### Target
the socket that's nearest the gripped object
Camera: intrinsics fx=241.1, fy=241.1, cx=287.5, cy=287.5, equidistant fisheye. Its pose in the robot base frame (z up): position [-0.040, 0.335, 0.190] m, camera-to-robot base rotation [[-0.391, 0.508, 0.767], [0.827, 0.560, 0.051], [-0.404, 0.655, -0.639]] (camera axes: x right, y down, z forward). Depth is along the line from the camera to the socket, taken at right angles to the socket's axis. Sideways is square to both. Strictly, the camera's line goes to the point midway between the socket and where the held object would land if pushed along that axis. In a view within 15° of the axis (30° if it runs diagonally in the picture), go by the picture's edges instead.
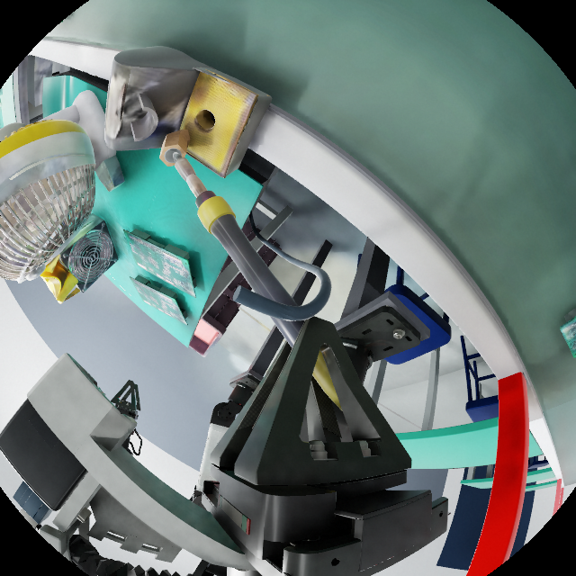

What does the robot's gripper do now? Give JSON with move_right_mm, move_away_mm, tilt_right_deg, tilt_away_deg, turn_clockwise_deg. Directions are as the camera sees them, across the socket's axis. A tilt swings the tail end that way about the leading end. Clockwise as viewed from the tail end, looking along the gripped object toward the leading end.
{"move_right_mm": -1.0, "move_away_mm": 3.2, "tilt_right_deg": -22, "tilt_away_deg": -2, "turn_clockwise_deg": 0}
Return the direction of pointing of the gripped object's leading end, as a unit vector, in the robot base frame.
[-0.03, -0.91, -0.40]
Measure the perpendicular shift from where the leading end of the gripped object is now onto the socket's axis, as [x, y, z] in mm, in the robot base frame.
[3.2, -0.7, 0.7]
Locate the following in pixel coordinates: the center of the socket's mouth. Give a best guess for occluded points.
(172, 155)
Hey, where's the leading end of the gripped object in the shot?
(174, 153)
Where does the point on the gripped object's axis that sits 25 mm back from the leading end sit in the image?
(185, 169)
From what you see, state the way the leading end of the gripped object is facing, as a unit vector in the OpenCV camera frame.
[-0.58, -0.79, 0.19]
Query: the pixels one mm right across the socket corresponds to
1.2
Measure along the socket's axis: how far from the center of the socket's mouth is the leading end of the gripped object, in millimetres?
1 mm
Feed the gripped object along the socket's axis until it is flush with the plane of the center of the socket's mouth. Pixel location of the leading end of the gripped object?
(174, 152)
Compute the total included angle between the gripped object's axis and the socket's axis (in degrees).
22
